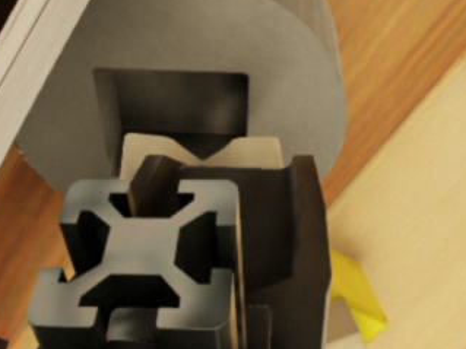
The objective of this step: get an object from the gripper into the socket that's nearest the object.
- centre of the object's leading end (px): (200, 189)
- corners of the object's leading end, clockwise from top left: (124, 131), (281, 135), (264, 238), (129, 236)
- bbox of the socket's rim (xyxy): [91, 67, 251, 181]
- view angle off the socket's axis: 42°
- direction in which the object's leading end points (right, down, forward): [-0.06, -0.67, 0.74]
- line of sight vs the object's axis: 44°
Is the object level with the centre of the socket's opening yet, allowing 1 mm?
no
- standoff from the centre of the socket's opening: 18.2 mm
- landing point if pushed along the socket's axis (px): (206, 119)
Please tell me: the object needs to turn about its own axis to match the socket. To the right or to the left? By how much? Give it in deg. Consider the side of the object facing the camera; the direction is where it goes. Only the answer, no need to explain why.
left, 3°
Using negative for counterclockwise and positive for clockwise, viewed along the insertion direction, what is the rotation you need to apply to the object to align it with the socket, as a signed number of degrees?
-3°
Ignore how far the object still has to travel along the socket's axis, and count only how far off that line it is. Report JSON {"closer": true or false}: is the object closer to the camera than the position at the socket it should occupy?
{"closer": true}
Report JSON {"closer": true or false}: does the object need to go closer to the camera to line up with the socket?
{"closer": false}
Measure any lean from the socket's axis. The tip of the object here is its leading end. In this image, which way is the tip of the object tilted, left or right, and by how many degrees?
Left, 5 degrees
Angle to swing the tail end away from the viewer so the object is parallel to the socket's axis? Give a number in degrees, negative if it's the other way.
4
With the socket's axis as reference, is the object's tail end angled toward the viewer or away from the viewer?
toward
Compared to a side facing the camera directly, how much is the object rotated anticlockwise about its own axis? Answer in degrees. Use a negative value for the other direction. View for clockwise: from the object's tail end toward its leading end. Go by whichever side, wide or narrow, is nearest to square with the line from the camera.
-4
